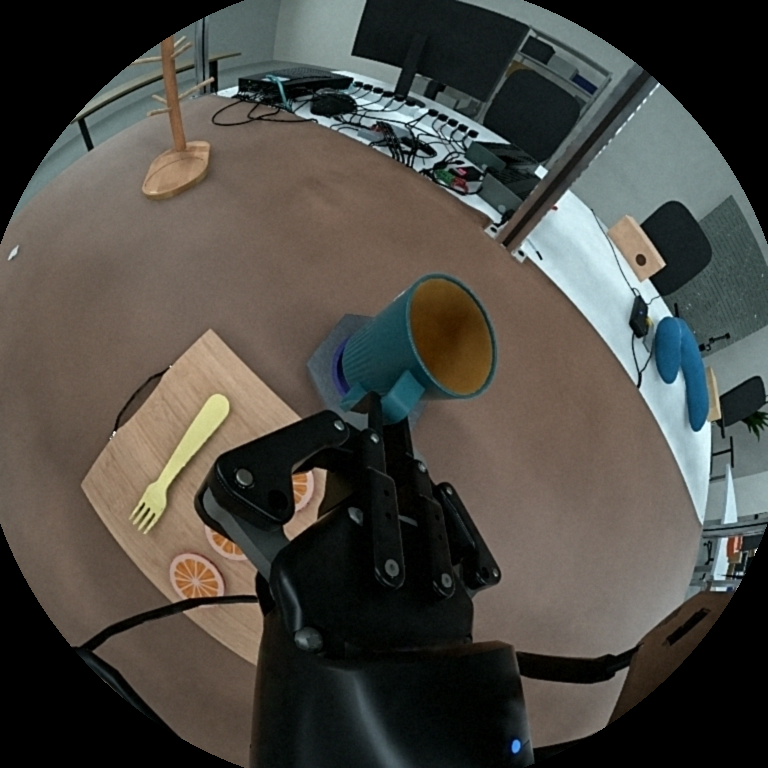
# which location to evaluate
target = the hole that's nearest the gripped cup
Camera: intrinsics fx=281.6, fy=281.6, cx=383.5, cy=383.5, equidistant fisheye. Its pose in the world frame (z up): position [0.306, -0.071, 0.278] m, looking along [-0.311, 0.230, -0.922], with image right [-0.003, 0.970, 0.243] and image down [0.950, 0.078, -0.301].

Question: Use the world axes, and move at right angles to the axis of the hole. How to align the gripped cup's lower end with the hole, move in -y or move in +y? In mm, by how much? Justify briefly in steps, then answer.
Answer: Move right ≈ 2.8 mm, along [0.00, 1.00, 0.00]
Move down in the image ≈ -1.6 mm, along [1.00, 0.00, 0.00]
y: 2.8 × 1.0 + -1.6 × 0.0 = 2.8 mm
Answer: +y, 2.8 mm
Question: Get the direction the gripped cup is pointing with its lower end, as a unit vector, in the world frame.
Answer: [-0.11, -0.31, -0.94]
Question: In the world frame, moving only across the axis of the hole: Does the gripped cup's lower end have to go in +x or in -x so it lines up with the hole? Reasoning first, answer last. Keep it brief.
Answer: Move right ≈ 2.8 mm, along [0.00, 1.00, 0.00]
Move down in the image ≈ -1.6 mm, along [1.00, 0.00, 0.00]
x: 2.8 × 0.0 + -1.6 × 1.0 = -1.6 mm
Answer: -x
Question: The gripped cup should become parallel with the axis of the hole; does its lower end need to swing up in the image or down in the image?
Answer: down
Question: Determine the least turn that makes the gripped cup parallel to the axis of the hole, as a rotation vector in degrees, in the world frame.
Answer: [18, -6, 0]
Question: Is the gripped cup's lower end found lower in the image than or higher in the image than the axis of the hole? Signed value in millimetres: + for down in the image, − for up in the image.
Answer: 1.6
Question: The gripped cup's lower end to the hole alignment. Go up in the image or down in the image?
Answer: up
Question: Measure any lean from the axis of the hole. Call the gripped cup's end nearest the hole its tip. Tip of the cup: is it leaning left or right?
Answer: Left.
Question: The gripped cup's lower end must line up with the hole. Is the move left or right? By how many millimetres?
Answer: right, 2.8 mm
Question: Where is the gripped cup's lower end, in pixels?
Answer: x=377, y=365
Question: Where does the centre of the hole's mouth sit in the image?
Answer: x=376, y=369
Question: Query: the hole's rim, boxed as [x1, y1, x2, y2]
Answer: [336, 334, 414, 409]
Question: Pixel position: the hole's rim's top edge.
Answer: x=377, y=334
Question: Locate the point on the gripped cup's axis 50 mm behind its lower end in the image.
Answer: x=412, y=351
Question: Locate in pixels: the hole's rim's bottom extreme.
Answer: x=376, y=409
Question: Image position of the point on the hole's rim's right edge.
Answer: x=414, y=373
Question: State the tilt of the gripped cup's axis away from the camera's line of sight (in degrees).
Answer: 34°
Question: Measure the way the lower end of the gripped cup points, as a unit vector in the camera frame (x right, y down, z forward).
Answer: [-0.53, 0.16, 0.83]
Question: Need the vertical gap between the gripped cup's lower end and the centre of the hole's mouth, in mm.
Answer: 13.9 mm
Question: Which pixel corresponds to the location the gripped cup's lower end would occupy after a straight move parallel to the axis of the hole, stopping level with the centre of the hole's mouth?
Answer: x=373, y=371
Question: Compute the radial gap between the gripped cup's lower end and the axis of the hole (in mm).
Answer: 3.3 mm
